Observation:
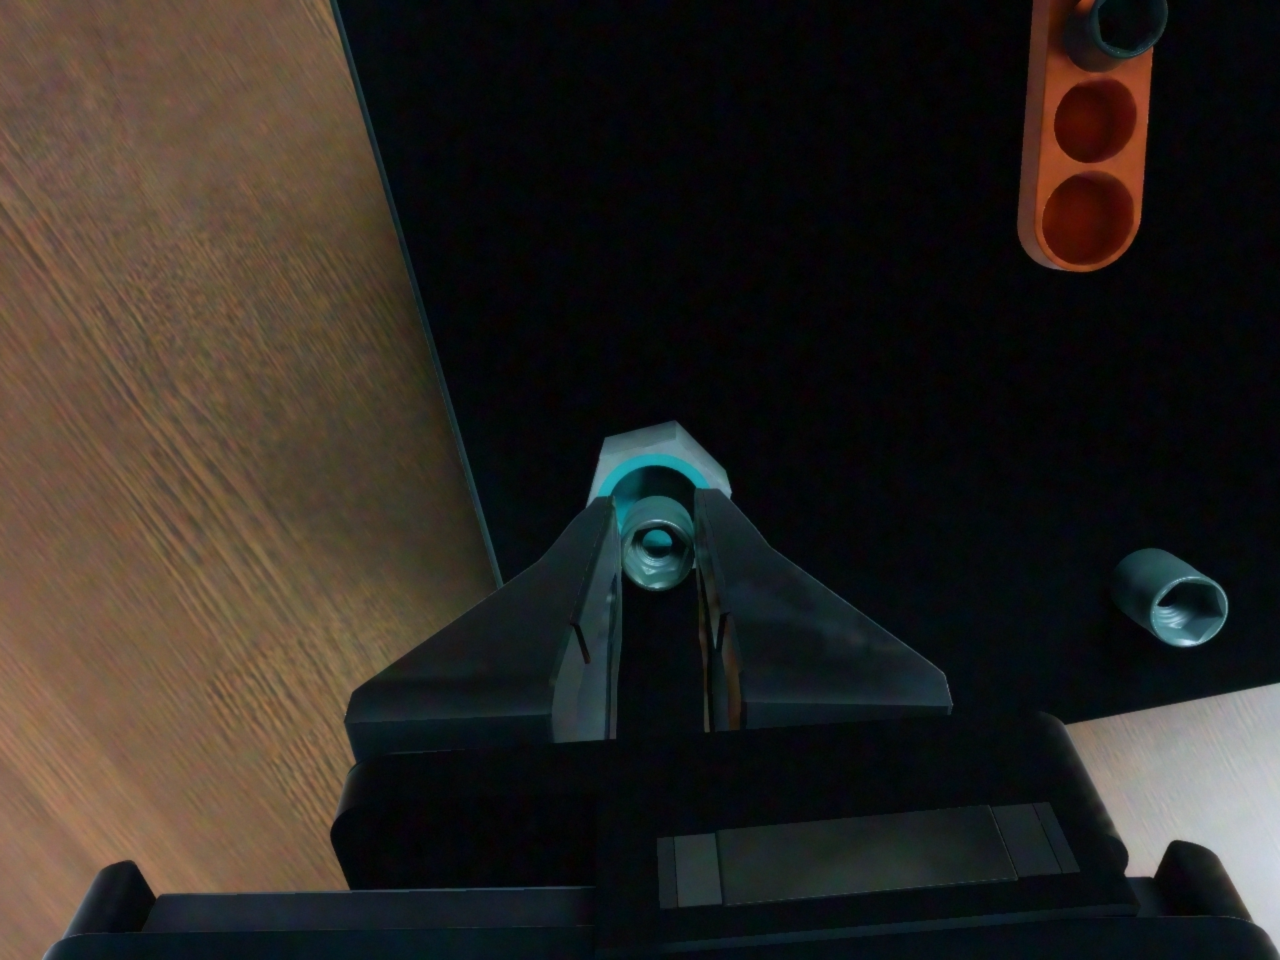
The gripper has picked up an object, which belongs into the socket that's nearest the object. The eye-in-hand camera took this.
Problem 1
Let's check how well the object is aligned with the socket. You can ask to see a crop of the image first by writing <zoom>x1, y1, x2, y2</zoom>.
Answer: <zoom>560, 430, 770, 640</zoom>
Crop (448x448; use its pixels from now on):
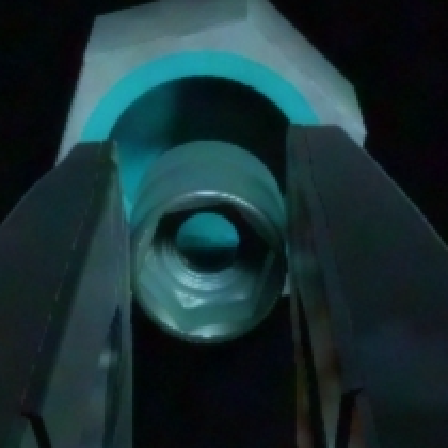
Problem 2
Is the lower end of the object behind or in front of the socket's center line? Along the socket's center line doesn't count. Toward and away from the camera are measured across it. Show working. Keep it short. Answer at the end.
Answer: Leading end at (207, 213), socket at (203, 175)
Gap along the axis ≈ 1.4 mm
Pushed straight in, it lands at (207, 209)
Its miss has a component of 33.4 px away from the viewer
Scale that way ≈ 10.3 px/mm
Offset = 33.4 / 10.3 = 3.2 mm
Final answer: behind
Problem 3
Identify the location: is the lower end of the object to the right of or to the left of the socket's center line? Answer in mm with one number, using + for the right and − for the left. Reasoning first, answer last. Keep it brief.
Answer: Leading end at (207, 213), socket at (203, 175)
Gap along the axis ≈ 1.4 mm
Pushed straight in, it lands at (207, 209)
Its miss has a component of 5.3 px to the right
Scale that way ≈ 10.76 px/mm
Offset = 5.3 / 10.76 = 0.5 mm
Final answer: +0.5
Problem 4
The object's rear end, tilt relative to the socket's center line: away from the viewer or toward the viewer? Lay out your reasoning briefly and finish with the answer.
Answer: Leading end at (207, 213)
10 mm back along its center line: (207, 241)
If it were straight, that would be at (206, 248)
The difference has a component of 6.8 px toward the viewer
At about 10.86 px/mm, that's 6.8 / 10.86 = 0.6 mm
Its rear end leans asin(0.6 / 10) = 3° that way, so its leading end points away from the viewer
Final answer: toward
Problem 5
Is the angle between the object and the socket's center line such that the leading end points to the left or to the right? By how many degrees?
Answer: 0 degrees
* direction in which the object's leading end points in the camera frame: [0.02, -0.19, 0.98]
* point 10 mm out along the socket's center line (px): (202, 207)
